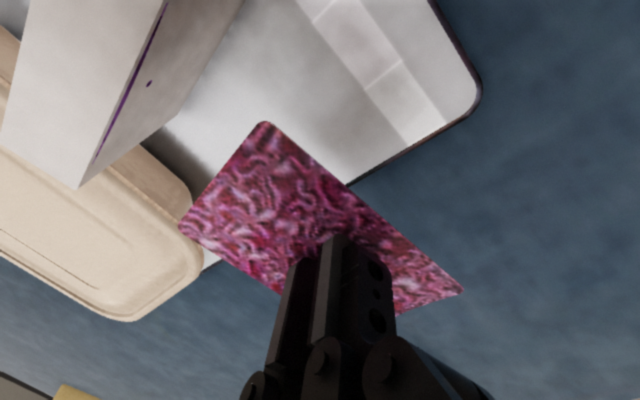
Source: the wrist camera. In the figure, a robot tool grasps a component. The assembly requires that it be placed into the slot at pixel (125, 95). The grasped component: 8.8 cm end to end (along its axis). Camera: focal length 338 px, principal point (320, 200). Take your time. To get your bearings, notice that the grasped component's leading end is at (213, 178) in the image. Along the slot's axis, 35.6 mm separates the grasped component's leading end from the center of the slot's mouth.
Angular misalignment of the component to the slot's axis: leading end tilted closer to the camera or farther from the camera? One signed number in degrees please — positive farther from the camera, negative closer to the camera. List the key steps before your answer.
If it were straight, the component would be seen about 90° from end-on
It's seen about 91° from end-on
Its back end leans 91 - 90 = 1° farther from the camera, so its leading end points closer to the camera
Answer: -1

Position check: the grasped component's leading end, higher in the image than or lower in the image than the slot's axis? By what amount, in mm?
Lower, 4.8 mm

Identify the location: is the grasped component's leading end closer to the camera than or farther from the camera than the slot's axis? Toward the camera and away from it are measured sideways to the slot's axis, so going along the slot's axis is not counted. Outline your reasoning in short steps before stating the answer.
Leading end at (213, 178), slot at (125, 95)
Gap along the axis ≈ 35.6 mm
Pushed straight in, it lands at (108, 102)
Its miss has a component of 8.6 px closer to the camera
Scale that way ≈ 1.18 px/mm
Offset = 8.6 / 1.18 = 7.3 mm
Answer: Closer
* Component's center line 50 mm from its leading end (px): (331, 263)
